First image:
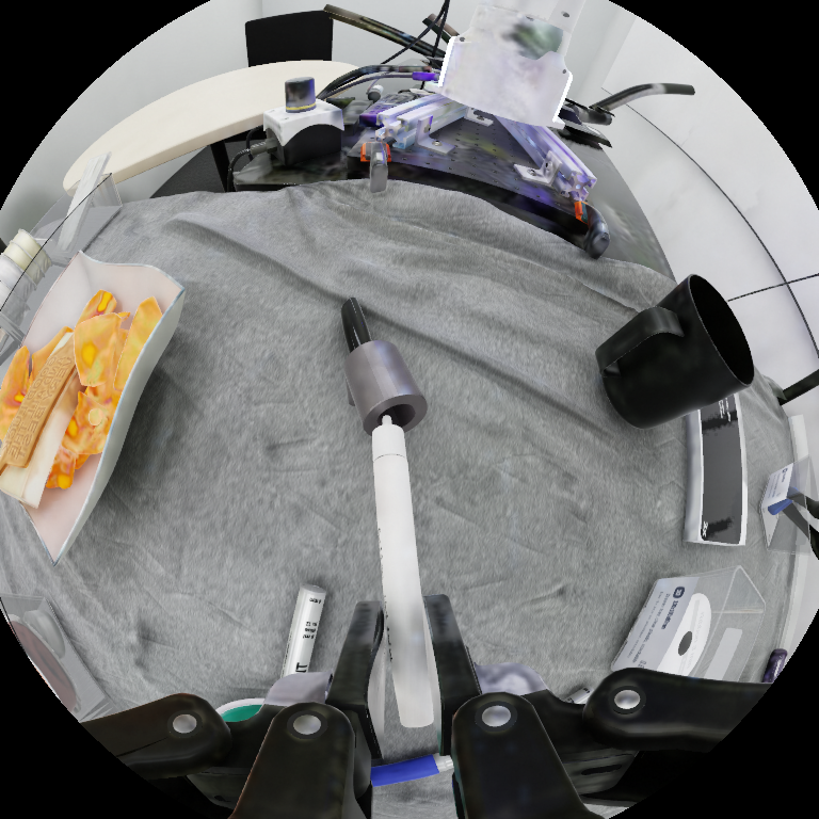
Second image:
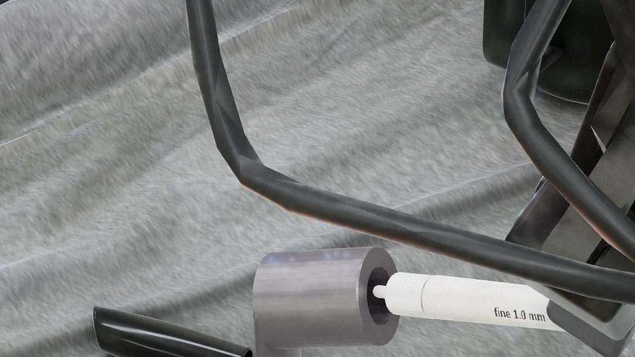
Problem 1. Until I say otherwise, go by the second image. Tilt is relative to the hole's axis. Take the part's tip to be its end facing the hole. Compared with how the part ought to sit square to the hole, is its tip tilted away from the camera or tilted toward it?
Away from the camera
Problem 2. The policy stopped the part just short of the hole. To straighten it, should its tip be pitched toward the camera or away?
Its tip should be pitched toward the camera.
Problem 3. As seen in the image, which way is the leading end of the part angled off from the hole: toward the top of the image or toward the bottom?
top
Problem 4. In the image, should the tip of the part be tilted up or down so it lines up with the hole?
down
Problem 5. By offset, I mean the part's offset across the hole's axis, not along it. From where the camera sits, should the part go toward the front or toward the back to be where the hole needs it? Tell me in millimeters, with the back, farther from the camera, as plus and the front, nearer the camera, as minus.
+7.1 mm
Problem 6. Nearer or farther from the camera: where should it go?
farther
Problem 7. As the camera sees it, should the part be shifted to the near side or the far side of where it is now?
the far side
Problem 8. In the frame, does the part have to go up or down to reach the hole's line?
It has to go down in the frame.
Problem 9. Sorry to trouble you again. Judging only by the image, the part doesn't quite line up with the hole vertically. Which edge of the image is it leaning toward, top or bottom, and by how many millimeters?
Top, 1.5 mm
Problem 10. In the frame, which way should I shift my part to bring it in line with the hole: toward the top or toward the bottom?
bottom
